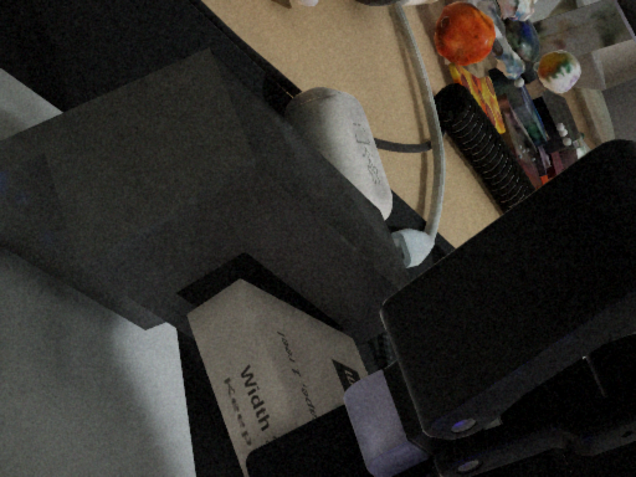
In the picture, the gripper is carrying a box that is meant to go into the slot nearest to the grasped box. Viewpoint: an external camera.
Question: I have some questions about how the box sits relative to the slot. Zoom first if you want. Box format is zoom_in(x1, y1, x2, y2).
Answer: zoom_in(100, 150, 390, 440)
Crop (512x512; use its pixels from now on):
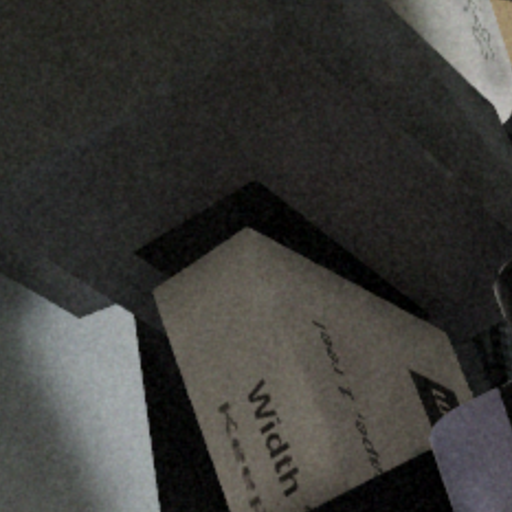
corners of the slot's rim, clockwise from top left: (132, 252), (254, 178), (433, 316), (322, 381)
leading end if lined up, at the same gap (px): (296, 302)

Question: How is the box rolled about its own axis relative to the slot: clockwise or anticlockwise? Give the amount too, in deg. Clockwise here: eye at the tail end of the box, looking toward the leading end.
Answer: 6.0 degrees anticlockwise
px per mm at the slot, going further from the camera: 3.9

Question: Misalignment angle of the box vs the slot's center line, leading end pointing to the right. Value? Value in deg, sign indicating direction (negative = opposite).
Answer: 0.0

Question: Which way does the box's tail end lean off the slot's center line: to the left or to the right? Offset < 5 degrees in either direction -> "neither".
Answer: neither

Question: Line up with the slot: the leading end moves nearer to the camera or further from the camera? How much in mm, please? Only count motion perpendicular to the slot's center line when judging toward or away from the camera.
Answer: 2.8 mm nearer

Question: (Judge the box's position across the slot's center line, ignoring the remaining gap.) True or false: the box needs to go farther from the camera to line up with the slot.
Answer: False
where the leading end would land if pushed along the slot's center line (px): (298, 294)
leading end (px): (305, 311)
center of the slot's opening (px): (290, 286)
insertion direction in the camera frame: [-0.32, -0.78, 0.54]
